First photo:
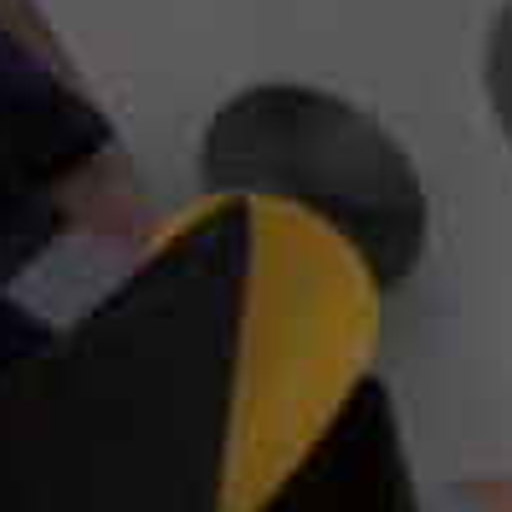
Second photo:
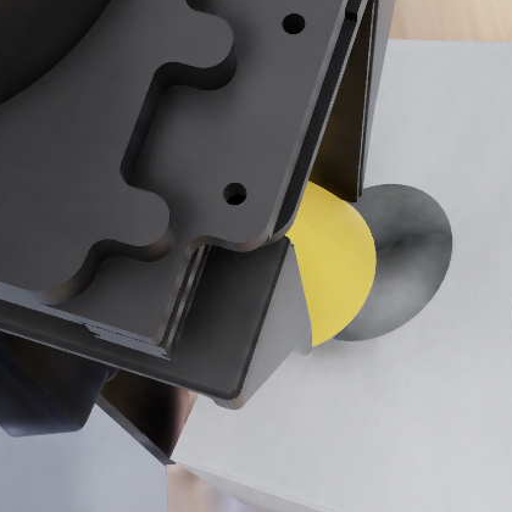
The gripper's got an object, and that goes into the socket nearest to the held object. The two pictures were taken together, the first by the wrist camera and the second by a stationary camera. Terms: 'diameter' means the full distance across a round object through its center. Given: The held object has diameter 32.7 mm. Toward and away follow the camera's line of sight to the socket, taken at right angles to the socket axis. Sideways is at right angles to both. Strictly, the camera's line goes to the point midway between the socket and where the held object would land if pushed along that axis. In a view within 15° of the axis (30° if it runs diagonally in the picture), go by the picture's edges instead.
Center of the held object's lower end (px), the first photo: x=262, y=290
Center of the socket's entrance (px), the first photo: x=309, y=194
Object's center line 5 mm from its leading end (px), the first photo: x=251, y=316
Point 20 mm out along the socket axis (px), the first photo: x=239, y=289
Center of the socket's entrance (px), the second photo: x=368, y=260
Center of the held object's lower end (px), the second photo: x=295, y=271
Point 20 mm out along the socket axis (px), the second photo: x=320, y=209
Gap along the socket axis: 7.4 mm
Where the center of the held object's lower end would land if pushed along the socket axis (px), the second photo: x=313, y=288
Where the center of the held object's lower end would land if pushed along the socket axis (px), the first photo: x=287, y=256
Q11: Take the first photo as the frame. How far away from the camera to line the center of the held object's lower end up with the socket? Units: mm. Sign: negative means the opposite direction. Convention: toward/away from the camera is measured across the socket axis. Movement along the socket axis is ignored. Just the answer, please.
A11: -12.0
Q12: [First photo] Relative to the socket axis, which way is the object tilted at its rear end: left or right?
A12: Right
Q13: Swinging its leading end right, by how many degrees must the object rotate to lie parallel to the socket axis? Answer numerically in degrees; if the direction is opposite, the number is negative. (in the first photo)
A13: +9
